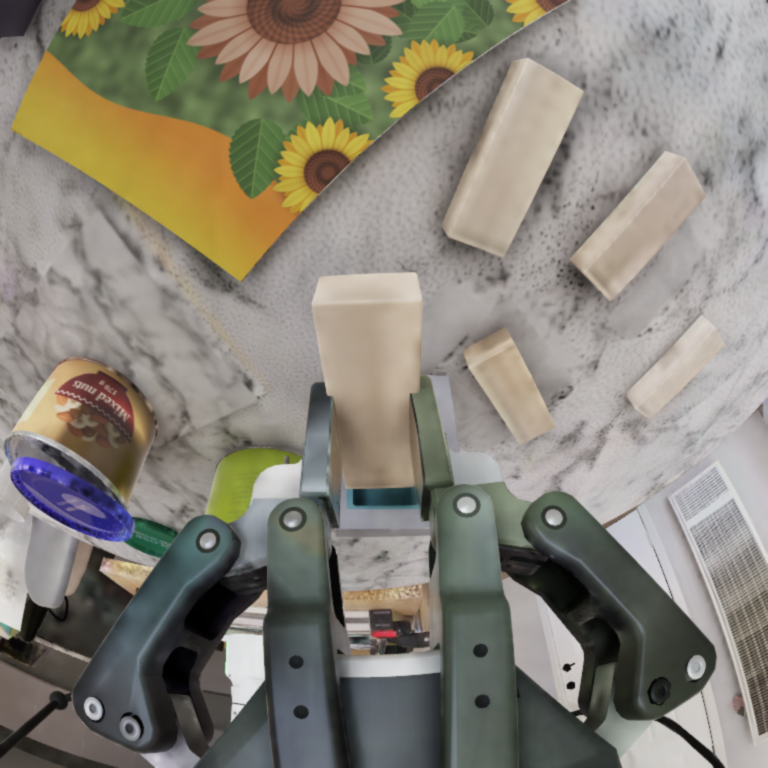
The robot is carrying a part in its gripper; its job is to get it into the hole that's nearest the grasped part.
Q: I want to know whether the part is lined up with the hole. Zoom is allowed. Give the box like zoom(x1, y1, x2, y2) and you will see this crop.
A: zoom(210, 230, 590, 610)
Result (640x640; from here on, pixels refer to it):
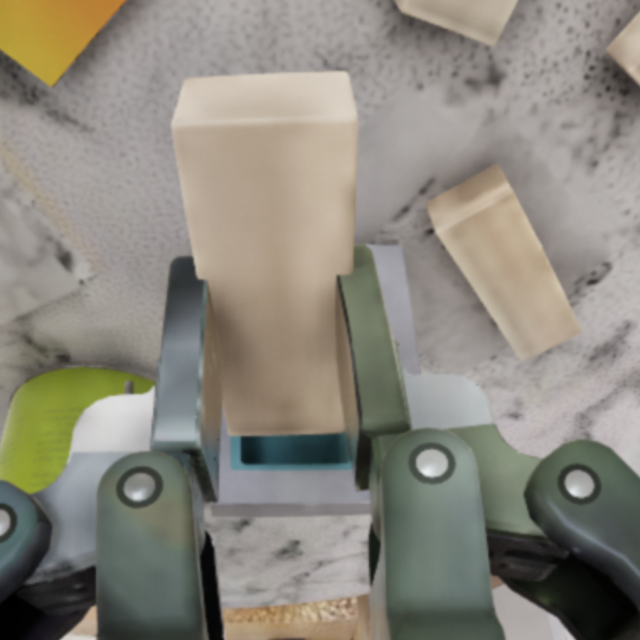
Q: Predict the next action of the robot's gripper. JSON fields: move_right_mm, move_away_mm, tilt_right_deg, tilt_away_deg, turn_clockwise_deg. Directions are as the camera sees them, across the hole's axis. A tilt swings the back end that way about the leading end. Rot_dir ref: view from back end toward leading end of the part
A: {"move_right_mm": 3.7, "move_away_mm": 1.7, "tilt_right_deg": 11, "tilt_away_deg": -12, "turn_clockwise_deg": -2}
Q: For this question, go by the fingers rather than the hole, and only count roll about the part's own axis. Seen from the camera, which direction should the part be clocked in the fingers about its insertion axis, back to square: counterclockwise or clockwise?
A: counterclockwise
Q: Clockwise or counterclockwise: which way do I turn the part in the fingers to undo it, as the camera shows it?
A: counterclockwise
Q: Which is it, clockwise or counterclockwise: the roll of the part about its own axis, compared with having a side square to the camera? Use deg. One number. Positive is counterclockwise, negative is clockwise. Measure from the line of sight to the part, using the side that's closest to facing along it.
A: -3
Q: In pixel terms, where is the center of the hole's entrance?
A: [294, 432]
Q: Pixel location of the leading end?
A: [286, 408]
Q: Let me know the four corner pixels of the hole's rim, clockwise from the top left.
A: [240, 401], [345, 401], [350, 463], [240, 464]
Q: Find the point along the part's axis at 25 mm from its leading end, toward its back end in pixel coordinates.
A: [280, 334]
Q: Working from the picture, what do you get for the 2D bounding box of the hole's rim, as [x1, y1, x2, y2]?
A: [240, 401, 350, 464]
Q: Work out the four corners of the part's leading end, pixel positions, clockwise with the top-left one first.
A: [231, 383], [340, 380], [344, 434], [228, 437]
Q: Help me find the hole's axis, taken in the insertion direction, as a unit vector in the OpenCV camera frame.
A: [-0.11, 0.55, 0.83]
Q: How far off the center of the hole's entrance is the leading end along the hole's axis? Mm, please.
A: 18.4 mm
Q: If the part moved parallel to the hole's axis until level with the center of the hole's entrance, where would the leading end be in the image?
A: [278, 434]
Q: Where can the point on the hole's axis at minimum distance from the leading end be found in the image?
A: [304, 407]
